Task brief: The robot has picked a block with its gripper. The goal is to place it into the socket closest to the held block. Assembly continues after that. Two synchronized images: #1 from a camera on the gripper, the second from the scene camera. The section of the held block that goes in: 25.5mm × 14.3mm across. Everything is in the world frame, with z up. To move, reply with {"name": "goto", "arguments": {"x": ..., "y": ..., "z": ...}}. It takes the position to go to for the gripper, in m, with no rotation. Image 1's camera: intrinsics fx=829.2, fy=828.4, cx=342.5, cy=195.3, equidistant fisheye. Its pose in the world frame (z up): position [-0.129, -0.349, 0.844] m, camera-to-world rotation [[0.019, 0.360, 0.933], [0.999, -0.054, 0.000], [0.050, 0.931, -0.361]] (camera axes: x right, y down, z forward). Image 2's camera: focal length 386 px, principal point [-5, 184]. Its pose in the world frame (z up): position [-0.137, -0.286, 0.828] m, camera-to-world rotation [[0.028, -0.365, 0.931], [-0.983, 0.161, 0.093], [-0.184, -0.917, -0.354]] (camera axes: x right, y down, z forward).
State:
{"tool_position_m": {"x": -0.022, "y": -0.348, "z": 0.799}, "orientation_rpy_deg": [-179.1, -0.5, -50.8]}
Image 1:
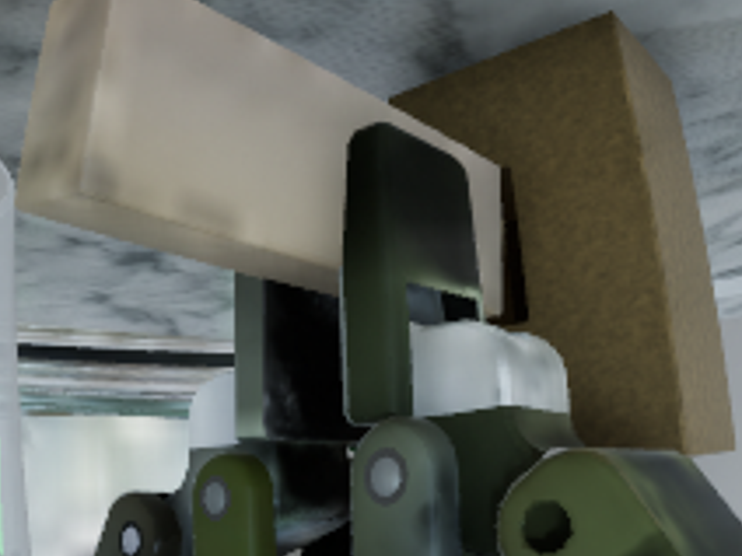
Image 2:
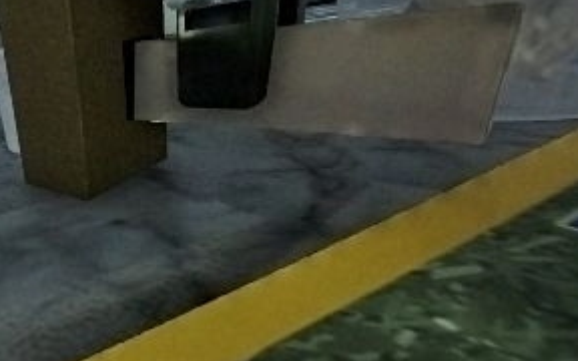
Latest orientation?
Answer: [-179.1, -0.5, -50.8]
